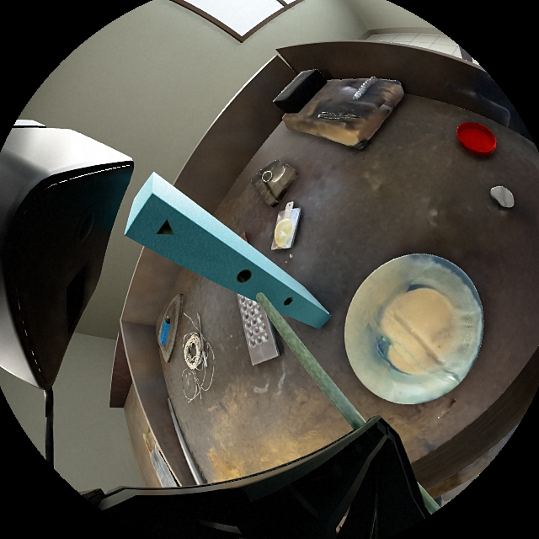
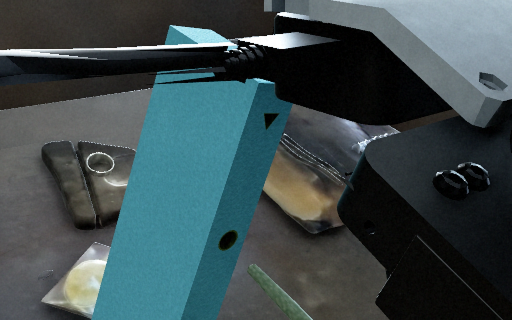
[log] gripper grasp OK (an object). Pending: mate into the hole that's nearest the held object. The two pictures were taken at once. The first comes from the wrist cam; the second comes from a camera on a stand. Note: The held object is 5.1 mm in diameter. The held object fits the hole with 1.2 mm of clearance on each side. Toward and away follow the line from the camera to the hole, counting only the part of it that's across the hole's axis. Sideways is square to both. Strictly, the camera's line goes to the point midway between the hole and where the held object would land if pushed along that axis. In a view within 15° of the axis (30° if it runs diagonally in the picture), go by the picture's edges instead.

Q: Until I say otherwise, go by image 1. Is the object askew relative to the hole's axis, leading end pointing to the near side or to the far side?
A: Near side
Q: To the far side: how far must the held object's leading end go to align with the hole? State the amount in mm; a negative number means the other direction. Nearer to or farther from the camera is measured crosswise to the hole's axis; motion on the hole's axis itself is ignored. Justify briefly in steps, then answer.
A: Image 1: leading end at (258, 294), hole at (244, 276)
Image 2: leading end at (250, 267), hole at (228, 240)
Let g be the gap along the axis, d the offset away from image 1's camera, and s the offset to the right in image 1
s ≈ 0.7 mm
In image 1 it looks 11.0 mm out along the axis: 0.71 g + 0.7 d = 11.0
In image 2 it looks 1.7 mm across the axis (down is positive): 0.95 d - 0.32 s = 1.7
Solving: g = 13.5 mm, d = 2.0 mm
Answer: -2.0
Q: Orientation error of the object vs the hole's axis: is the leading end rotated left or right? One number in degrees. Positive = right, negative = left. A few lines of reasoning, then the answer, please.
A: Leading end at (258, 294)
50 mm back along its center line: (324, 381)
If it were straight, that would be at (323, 381)
The difference has a component of 0.8 px right
At about 2.75 px/mm, that's 0.8 / 2.75 = 0.3 mm
Its back end leans asin(0.3 / 50) = 0° that way
Answer: 0
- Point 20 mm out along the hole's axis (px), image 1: (262, 302)
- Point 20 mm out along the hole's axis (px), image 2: (264, 273)
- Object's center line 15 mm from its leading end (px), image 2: (277, 295)
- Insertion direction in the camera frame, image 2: [-0.63, -0.48, 0.61]
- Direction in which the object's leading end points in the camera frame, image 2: [-0.61, -0.52, 0.60]
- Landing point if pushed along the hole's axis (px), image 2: (226, 245)
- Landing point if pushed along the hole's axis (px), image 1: (246, 277)
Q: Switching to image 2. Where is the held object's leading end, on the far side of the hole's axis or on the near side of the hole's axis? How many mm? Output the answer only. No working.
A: Far side, 1.3 mm
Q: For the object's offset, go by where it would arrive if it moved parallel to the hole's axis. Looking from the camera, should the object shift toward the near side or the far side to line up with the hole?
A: Near side
